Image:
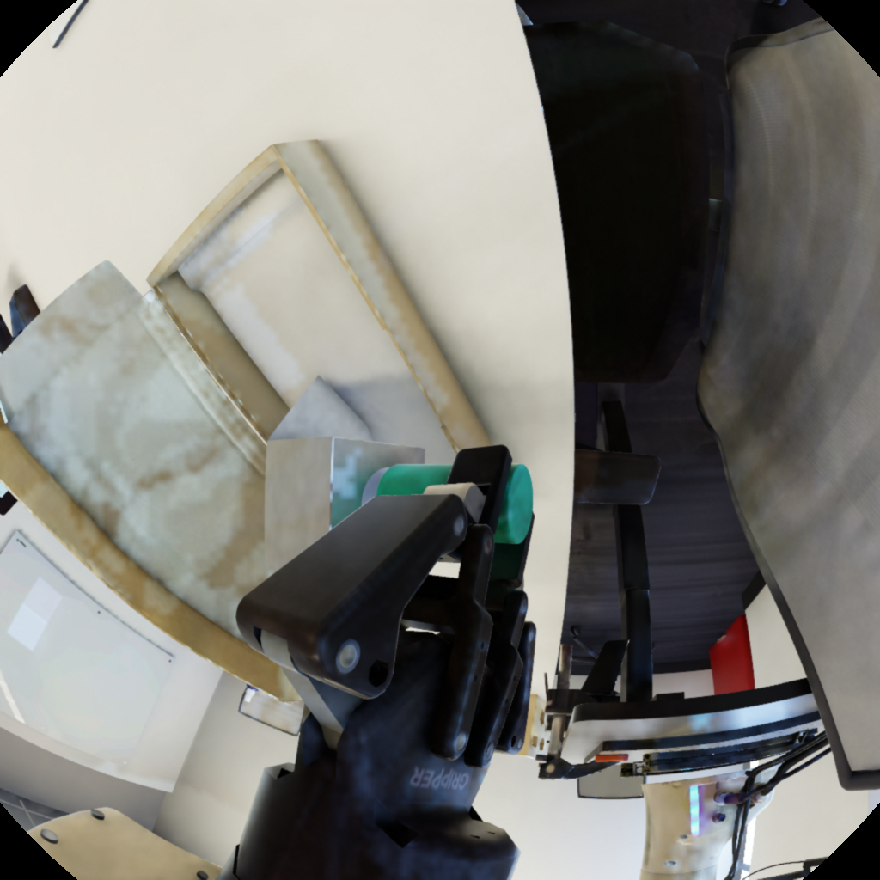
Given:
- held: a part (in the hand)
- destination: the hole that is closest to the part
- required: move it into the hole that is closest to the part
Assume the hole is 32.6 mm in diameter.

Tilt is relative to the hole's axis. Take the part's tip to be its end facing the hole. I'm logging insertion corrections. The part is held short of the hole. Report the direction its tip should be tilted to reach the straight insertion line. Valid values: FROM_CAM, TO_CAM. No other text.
FROM_CAM

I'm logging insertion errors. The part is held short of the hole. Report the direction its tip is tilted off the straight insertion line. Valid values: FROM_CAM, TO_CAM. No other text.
TO_CAM

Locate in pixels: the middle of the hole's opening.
(386, 502)

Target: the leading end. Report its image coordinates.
(397, 498)

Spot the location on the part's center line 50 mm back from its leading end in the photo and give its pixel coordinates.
(499, 503)

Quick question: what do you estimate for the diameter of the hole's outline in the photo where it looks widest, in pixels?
69 px

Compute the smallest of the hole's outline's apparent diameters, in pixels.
47 px

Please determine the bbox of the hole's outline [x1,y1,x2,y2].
[361, 467, 409, 536]

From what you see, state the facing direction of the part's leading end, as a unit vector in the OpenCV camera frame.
[-0.86, 0.03, 0.50]

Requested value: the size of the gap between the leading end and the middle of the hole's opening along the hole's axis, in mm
6.5 mm

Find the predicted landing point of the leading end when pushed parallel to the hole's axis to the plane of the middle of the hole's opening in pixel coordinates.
(387, 497)

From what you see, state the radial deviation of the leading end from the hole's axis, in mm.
2.3 mm
